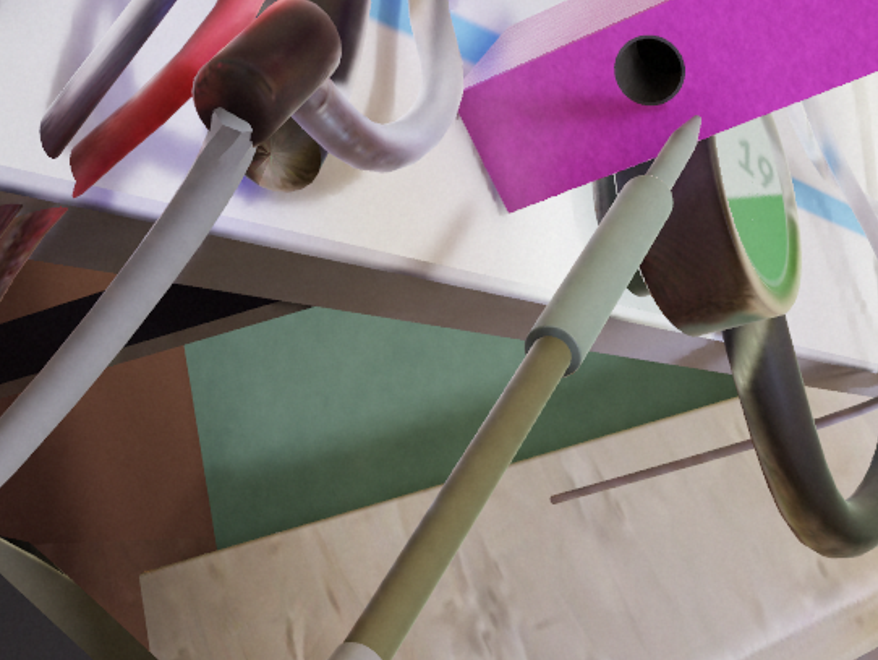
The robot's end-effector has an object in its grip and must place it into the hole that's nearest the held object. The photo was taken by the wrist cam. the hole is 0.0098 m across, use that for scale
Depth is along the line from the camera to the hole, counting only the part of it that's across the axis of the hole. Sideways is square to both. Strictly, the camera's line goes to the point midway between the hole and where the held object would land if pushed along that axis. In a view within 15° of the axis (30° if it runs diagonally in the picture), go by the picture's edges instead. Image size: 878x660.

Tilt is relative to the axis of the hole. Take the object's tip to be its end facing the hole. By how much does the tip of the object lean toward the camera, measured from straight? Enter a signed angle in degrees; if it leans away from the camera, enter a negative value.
3°
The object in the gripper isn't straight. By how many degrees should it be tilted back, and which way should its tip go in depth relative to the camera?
3°, tip away from the camera
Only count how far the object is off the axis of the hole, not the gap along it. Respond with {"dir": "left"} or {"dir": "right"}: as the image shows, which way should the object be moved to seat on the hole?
{"dir": "left"}
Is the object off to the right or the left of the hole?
It's off to the right.
